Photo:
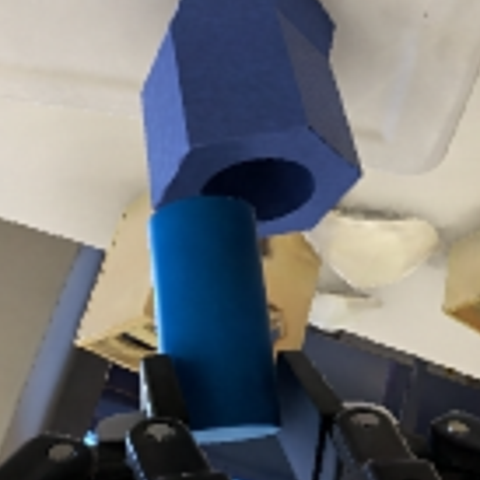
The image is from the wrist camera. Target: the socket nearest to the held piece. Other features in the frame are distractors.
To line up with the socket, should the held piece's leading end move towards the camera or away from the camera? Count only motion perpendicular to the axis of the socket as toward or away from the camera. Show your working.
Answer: Leading end at (201, 218), socket at (258, 192)
Gap along the axis ≈ 11.3 mm
Pushed straight in, it lands at (197, 184)
Its miss has a component of 17.0 px towards the camera
Scale that way ≈ 1.91 px/mm
Offset = 17.0 / 1.91 = 8.9 mm
So: away
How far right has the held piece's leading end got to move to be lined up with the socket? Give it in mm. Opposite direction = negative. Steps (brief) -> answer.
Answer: Leading end at (201, 218), socket at (258, 192)
Gap along the axis ≈ 11.3 mm
Pushed straight in, it lands at (197, 184)
Its miss has a component of 59.1 px left
Scale that way ≈ 3.48 px/mm
Offset = 59.1 / 3.48 = 17.0 mm
So: 17.0
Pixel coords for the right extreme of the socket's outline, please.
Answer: (315, 185)
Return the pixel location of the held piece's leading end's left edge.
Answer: (148, 226)
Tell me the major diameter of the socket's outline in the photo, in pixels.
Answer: 116
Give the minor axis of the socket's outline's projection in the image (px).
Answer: 63
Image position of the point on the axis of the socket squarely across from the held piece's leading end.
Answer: (264, 226)
